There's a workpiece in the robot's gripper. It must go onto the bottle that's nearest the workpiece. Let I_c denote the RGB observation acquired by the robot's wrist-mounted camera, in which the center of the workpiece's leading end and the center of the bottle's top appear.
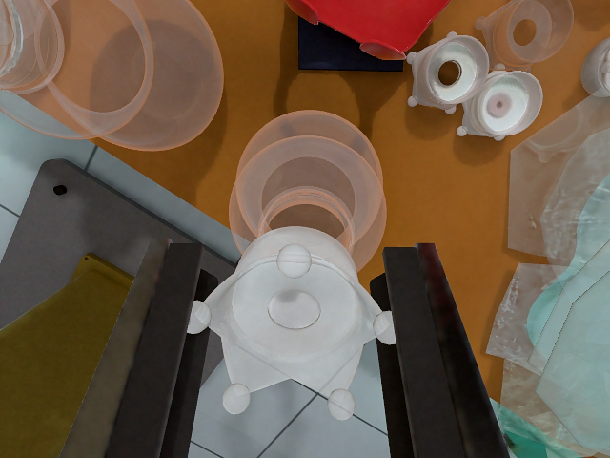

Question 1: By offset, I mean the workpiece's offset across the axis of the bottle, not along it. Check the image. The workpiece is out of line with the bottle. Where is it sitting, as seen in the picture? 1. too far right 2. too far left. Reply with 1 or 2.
2
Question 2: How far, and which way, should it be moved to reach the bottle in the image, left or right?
1.7 mm right
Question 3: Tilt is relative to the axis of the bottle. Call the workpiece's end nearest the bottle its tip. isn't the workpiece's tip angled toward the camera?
yes
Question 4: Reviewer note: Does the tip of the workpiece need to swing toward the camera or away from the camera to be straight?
The tip needs to swing 5.1° away from the camera.
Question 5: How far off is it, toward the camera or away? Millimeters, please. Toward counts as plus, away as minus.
-4.0 mm
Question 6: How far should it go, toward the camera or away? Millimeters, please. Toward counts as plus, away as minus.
+4.0 mm
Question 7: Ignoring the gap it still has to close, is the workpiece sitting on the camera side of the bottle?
No
